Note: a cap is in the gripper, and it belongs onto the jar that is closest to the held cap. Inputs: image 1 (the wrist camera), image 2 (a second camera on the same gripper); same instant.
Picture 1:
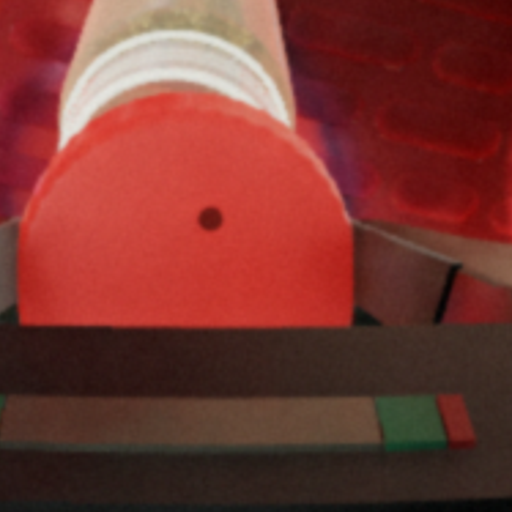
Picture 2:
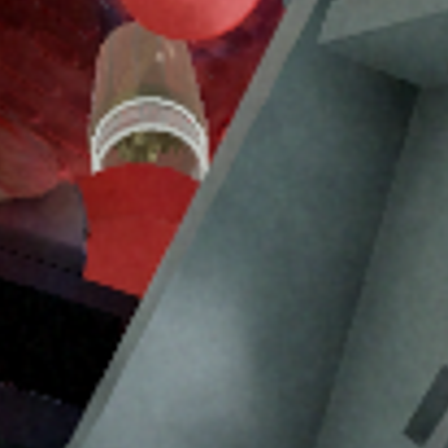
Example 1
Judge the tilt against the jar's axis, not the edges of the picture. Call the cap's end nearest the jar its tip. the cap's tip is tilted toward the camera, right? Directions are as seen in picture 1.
no
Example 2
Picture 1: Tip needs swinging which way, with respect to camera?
Toward the camera.
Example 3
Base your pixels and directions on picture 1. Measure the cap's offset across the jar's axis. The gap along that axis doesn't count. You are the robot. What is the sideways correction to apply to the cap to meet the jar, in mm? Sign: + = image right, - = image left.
-2.5 mm
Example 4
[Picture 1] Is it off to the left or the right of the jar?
right
